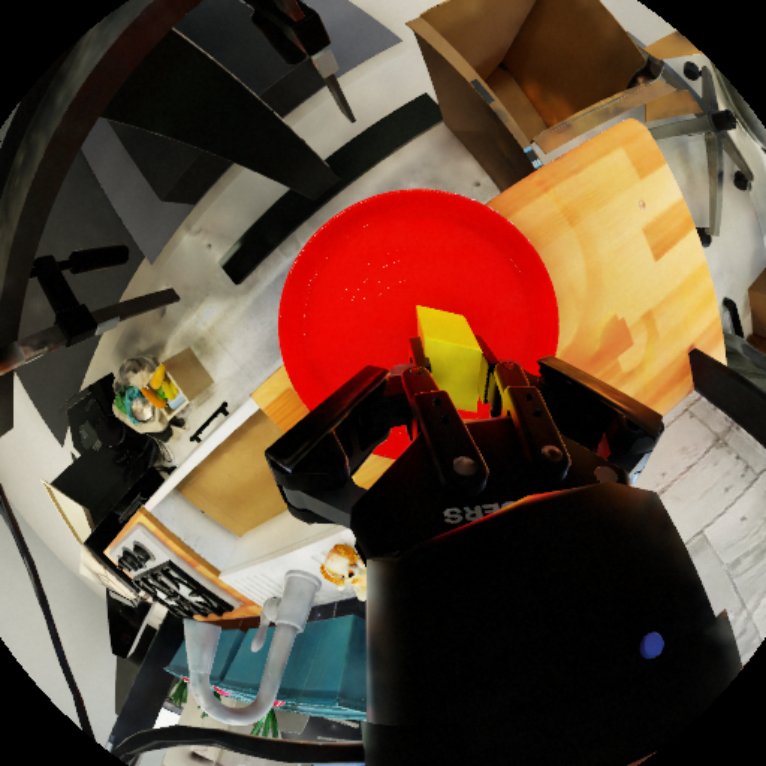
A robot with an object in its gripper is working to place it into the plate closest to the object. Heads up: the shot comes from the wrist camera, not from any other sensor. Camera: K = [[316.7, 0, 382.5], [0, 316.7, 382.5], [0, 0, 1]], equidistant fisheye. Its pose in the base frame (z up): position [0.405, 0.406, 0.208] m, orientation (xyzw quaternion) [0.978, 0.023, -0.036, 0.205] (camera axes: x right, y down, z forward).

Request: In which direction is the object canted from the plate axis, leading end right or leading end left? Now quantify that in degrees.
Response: left, 1 degree

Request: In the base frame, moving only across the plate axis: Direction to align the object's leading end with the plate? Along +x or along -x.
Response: -x

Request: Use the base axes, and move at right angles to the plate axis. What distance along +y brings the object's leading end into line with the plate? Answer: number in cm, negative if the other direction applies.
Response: -0.33

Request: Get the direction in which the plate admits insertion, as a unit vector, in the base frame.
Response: [0.00, 0.00, -1.00]

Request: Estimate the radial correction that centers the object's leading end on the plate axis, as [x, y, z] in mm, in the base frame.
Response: [-12.1, -3.3, 0.0]

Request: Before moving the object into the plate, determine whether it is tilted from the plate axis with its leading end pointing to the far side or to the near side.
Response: near side

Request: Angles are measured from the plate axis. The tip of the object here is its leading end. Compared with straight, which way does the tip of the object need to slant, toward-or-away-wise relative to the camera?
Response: Away from the camera

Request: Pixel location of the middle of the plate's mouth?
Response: (420, 341)

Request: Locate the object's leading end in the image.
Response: (441, 340)

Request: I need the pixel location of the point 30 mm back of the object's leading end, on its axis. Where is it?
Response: (450, 368)

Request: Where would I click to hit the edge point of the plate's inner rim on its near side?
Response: (382, 197)

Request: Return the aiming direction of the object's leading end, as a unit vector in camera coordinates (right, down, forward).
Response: [0.00, -0.59, 0.80]

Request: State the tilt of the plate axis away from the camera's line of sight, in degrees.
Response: 16 degrees

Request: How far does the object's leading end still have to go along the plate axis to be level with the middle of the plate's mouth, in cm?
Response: Can't tell exactly at this size: about 0.00 to 1.20 cm. A closer look would settle it.

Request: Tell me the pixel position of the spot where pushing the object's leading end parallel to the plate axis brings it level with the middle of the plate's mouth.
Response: (440, 337)

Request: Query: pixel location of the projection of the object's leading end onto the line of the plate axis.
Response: (420, 344)
